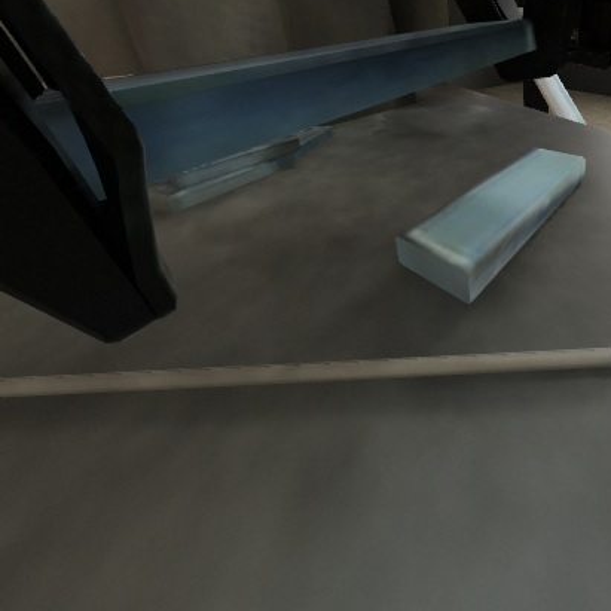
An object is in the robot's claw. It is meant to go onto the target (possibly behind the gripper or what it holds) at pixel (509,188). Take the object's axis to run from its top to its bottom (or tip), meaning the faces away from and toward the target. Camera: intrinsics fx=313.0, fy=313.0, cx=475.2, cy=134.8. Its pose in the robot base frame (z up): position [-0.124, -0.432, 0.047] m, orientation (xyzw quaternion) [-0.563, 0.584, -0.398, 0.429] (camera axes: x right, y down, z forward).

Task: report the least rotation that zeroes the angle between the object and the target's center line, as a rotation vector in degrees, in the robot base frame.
[3, 3, 0]

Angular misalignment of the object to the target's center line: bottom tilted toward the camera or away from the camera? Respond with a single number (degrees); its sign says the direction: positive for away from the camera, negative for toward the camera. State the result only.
3

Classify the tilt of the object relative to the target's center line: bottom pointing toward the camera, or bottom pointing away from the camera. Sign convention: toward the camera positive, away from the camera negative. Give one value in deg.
-3

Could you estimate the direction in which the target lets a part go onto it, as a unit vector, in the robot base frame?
[0.00, 0.00, -1.00]

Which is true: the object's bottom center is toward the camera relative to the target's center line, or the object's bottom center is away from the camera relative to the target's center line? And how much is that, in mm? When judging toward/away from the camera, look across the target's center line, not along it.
22.7 mm toward

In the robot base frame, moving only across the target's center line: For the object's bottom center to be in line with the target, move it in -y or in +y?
-y

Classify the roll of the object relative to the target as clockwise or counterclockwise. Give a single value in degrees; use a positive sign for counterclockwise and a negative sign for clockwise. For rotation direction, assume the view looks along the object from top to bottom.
-1

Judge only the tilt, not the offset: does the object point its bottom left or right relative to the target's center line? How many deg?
3 deg right

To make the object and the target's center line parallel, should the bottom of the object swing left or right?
left

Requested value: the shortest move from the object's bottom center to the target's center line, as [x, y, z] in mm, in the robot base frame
[24.0, -20.2, 0.0]

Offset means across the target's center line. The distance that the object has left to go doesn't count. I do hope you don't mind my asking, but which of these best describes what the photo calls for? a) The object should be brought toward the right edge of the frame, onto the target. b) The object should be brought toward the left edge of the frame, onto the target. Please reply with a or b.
a
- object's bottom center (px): (389, 84)
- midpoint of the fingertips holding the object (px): (421, 122)
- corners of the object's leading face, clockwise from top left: (82, 152), (469, 52), (539, 50), (92, 203)
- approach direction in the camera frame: [0.05, 0.95, 0.31]
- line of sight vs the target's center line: 62 deg
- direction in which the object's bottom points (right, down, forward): [0.11, 0.93, 0.36]
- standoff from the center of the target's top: 31.8 mm
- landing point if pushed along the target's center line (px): (413, 254)
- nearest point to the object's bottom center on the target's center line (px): (506, 62)
